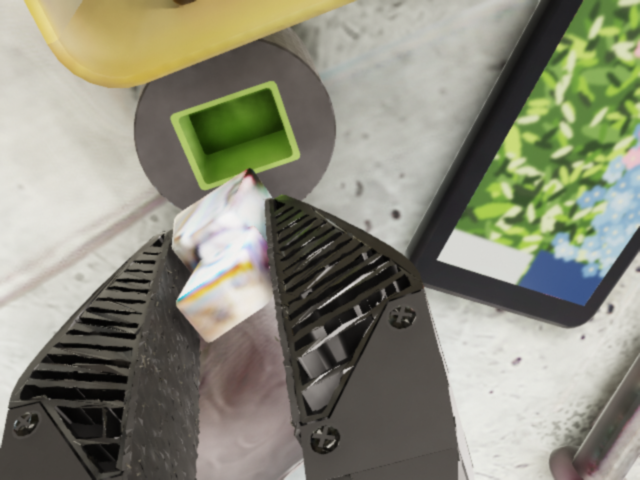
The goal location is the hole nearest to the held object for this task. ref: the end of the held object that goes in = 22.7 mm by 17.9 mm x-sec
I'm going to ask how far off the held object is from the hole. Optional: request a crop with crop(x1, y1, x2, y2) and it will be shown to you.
crop(80, 20, 410, 350)
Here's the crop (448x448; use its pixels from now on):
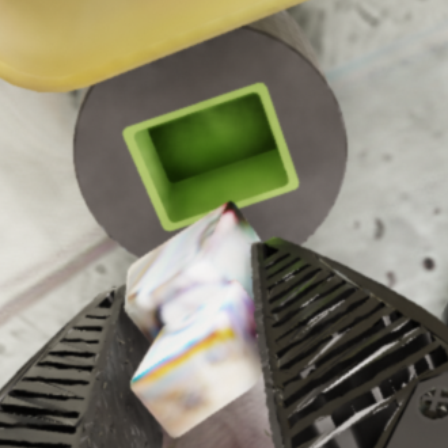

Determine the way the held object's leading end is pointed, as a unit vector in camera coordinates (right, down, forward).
[-0.16, -0.38, 0.91]

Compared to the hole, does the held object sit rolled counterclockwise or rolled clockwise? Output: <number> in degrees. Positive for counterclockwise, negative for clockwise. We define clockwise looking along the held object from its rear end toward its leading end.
14

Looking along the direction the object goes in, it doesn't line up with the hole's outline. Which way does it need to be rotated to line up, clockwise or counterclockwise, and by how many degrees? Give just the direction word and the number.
clockwise 14

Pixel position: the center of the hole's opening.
(213, 159)

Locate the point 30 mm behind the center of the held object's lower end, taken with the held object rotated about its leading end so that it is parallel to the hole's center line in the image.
(215, 362)

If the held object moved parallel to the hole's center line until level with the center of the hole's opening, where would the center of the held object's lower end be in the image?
(203, 217)

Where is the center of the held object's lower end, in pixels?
(207, 270)

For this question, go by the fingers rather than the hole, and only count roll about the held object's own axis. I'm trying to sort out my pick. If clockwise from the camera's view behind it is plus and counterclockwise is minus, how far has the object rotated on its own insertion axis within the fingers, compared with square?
-14°

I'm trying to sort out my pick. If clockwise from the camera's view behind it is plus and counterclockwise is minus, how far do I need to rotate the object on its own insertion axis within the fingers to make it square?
14°

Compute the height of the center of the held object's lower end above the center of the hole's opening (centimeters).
2.20 cm

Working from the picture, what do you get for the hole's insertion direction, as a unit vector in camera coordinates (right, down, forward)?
[-0.14, -0.50, 0.86]

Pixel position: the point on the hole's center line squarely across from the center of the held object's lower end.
(219, 207)

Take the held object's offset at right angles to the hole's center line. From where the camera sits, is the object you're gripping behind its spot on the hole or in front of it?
Behind

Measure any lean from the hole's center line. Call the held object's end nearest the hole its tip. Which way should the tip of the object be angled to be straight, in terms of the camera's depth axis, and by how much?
Toward the camera, 7°

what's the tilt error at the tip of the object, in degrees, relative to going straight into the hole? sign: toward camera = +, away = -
-7°

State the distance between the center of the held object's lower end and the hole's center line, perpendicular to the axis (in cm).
1.26 cm
